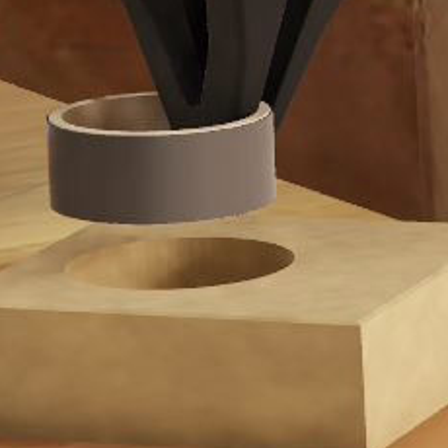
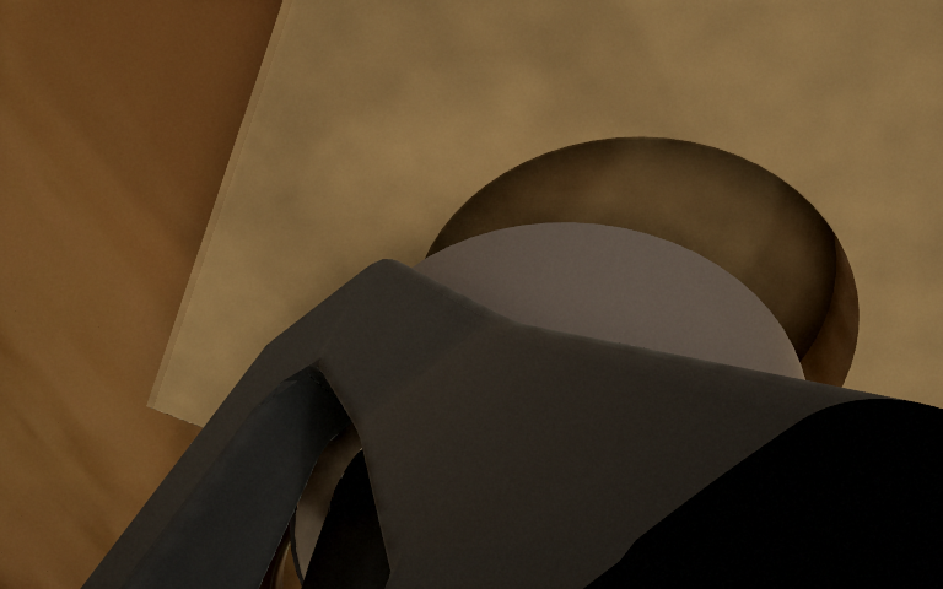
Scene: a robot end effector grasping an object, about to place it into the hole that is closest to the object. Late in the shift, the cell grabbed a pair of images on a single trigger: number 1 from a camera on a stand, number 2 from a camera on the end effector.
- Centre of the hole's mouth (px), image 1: [179, 262]
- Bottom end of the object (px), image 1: [163, 201]
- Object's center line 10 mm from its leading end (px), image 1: [160, 152]
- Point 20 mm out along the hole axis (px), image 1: [174, 163]
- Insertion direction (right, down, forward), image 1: [0.05, 0.97, 0.22]
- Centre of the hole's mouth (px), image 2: [628, 341]
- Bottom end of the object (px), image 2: [565, 428]
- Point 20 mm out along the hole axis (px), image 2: [637, 474]
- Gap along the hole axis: 11.1 mm
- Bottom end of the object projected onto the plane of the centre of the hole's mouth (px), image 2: [567, 359]
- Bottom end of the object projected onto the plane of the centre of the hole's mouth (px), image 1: [166, 256]
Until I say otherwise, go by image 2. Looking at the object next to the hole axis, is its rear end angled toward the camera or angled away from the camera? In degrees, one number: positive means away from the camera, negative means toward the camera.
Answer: -1
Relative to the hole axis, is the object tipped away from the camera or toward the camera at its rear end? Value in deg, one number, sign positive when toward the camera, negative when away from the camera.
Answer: +1
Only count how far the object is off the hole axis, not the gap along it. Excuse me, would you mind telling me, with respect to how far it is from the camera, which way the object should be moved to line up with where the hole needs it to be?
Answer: Nearer the camera
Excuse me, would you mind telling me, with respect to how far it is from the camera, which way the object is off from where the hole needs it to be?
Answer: Too far from the camera
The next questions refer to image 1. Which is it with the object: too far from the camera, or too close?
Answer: Too far from the camera, 6.2 mm.
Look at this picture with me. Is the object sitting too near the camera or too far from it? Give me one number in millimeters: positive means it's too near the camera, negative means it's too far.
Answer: -6.2 mm
